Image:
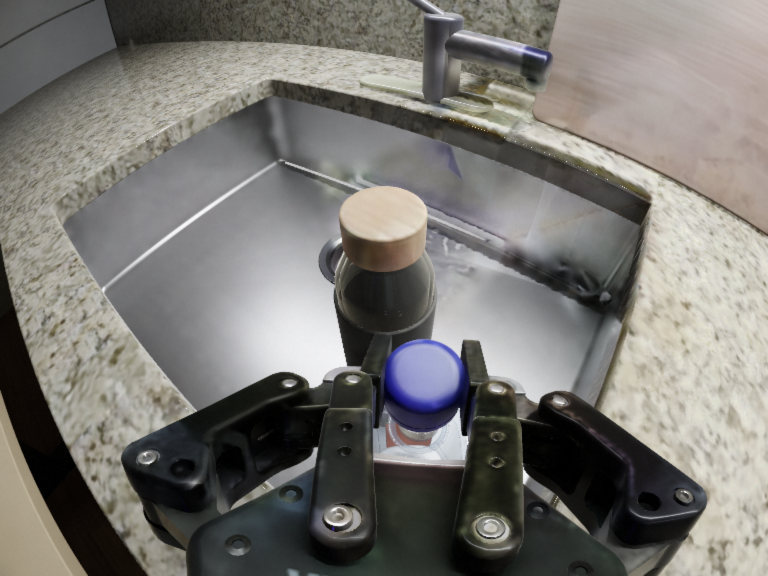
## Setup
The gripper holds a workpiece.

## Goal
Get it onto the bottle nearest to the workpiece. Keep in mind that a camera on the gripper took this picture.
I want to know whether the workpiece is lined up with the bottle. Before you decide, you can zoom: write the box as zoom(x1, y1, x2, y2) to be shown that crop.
zoom(330, 350, 480, 500)
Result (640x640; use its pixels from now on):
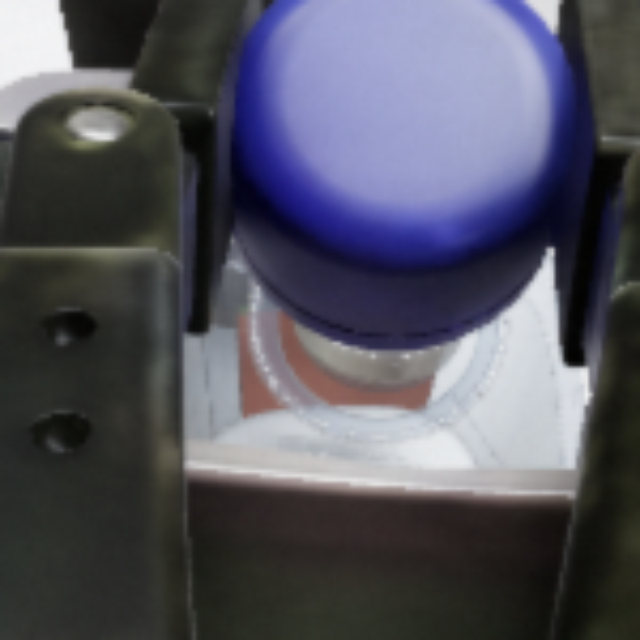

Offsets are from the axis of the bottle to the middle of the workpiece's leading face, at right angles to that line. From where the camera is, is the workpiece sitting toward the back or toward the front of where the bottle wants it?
front

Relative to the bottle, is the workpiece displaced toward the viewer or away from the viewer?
Toward the viewer

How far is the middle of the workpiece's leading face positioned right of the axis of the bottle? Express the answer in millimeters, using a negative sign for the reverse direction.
-0.6
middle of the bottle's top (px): (388, 263)
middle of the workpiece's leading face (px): (393, 197)
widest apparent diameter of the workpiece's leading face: 328 px
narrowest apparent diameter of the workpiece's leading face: 297 px
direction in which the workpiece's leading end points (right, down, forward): [0.05, 0.63, 0.77]
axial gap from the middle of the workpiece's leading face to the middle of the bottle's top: 35.3 mm
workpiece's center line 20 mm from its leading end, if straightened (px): (408, 100)
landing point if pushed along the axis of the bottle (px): (372, 323)
